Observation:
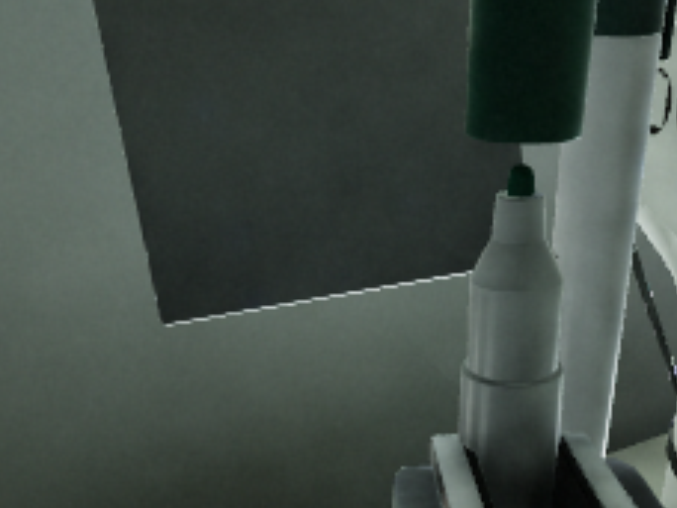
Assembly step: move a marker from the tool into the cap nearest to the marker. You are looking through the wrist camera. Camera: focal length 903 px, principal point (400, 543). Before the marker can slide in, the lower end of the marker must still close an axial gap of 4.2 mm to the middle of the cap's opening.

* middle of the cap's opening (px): (523, 134)
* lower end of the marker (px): (521, 164)
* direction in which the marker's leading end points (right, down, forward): [-0.02, -0.84, -0.53]
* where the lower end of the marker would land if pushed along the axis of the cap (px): (523, 131)
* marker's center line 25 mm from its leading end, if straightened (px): (512, 335)
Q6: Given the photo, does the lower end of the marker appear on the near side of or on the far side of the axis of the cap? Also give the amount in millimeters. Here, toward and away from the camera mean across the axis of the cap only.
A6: Hard to tell from this view: somewhere between 1.0 mm to the far side and 12.0 mm to the far side. A closer look or another angle would help.
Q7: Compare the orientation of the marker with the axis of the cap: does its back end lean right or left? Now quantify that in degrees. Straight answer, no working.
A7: right, 1°
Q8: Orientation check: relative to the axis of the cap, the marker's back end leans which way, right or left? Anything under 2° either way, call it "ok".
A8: ok
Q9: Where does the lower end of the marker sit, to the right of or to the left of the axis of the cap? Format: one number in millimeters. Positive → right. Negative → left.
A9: 0.1
